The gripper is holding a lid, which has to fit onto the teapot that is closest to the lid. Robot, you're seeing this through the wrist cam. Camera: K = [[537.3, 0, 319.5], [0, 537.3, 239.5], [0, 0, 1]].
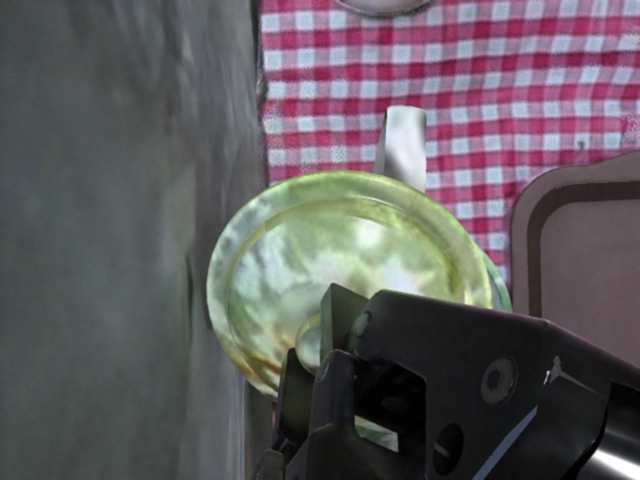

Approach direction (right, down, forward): [0.02, -0.01, 1.00]
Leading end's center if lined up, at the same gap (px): (407, 344)
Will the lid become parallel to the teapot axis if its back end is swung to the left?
No
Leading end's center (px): (344, 304)
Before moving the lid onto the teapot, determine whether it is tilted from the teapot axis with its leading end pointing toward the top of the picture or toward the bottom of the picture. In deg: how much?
18.4° up
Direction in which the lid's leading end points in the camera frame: [0.16, -0.32, 0.93]
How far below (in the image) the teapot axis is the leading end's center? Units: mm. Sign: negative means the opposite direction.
-14
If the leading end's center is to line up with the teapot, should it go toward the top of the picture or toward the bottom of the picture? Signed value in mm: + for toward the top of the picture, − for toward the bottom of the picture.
-14
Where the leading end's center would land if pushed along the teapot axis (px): (342, 293)
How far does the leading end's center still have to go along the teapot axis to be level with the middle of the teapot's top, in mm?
Hard to tell from nearly end-on: about 31 to 55 mm. A side view would settle it.
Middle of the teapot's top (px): (395, 326)
